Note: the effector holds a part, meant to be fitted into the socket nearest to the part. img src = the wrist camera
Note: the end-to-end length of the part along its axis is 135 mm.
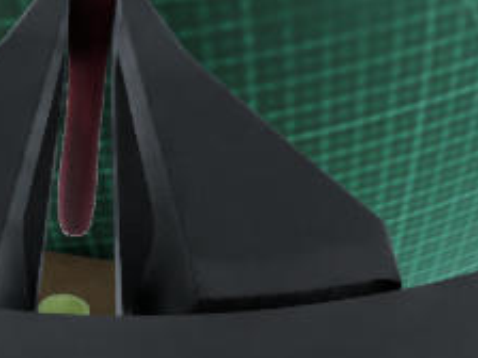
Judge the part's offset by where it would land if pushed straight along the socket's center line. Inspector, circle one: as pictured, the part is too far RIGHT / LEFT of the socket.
Right

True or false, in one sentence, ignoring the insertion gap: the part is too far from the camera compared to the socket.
True, it is too far from the camera.
